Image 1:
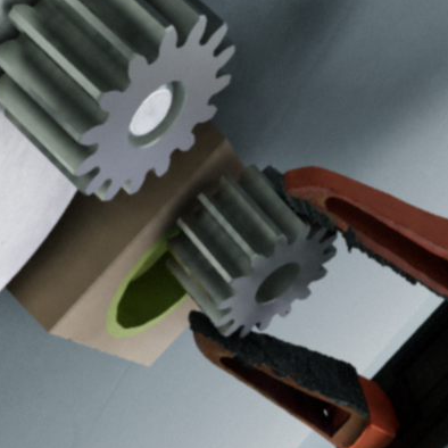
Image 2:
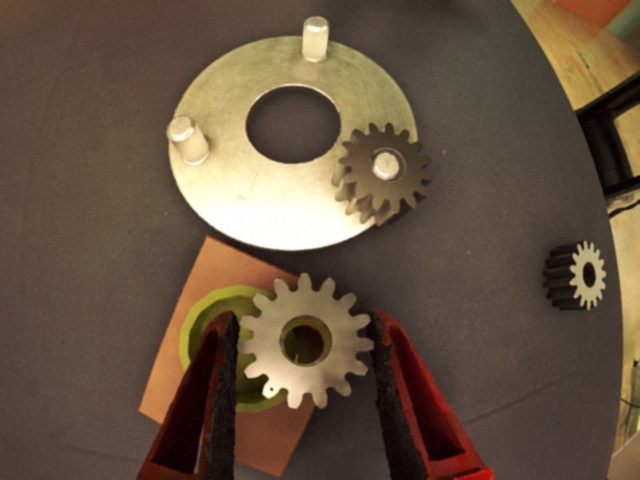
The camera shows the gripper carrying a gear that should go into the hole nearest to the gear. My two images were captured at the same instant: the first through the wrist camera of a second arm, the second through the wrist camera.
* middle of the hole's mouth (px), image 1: [172, 273]
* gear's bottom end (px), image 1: [225, 224]
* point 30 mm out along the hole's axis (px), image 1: [239, 340]
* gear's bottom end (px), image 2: [303, 344]
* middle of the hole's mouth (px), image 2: [240, 351]
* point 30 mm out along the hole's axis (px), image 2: [224, 367]
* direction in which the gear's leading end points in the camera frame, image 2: [-0.07, 0.38, 0.92]
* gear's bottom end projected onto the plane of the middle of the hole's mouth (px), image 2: [303, 342]
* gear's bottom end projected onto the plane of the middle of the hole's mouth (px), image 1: [209, 208]
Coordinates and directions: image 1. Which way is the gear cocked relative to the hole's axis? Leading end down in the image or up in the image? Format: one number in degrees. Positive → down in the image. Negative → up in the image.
-5
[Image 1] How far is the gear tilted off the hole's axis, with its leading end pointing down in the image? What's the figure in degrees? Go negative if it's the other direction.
-5
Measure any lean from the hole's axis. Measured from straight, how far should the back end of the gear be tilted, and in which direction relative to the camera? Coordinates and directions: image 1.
11°, away from the camera
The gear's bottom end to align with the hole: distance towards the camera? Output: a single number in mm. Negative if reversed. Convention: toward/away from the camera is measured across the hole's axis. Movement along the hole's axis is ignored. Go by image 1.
-14
